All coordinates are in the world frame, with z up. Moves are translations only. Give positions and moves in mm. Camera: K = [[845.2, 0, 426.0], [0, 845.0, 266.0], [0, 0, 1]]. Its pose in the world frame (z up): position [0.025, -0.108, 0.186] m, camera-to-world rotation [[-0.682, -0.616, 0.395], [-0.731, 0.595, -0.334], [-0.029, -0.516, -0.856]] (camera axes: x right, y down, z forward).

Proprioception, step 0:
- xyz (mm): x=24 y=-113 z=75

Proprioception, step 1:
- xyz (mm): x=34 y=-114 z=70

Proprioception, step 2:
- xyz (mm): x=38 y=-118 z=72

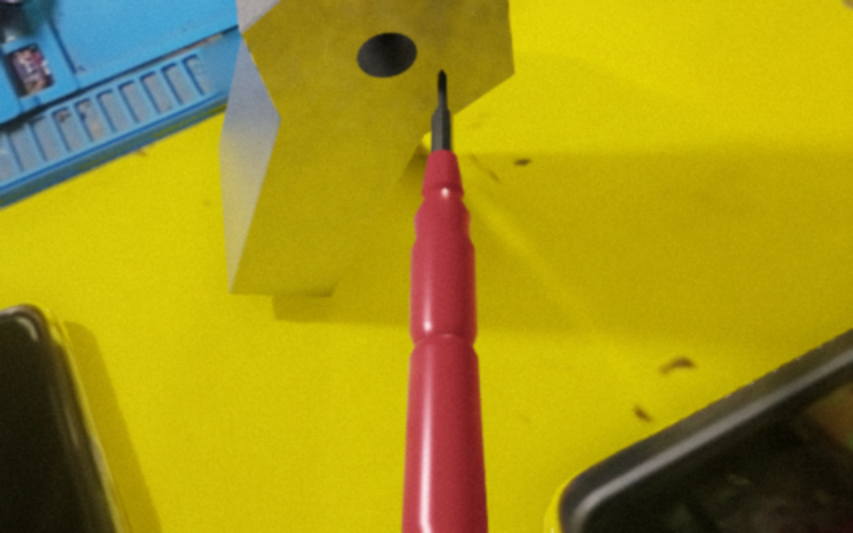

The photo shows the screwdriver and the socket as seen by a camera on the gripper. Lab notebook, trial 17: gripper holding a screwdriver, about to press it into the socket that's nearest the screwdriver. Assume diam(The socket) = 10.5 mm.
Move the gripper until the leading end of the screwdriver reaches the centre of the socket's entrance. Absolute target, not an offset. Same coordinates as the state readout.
x=45 y=-111 z=75
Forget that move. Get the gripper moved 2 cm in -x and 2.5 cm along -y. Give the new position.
x=18 y=-143 z=72
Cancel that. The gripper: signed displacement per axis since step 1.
x=4 y=-4 z=2
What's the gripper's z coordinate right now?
72
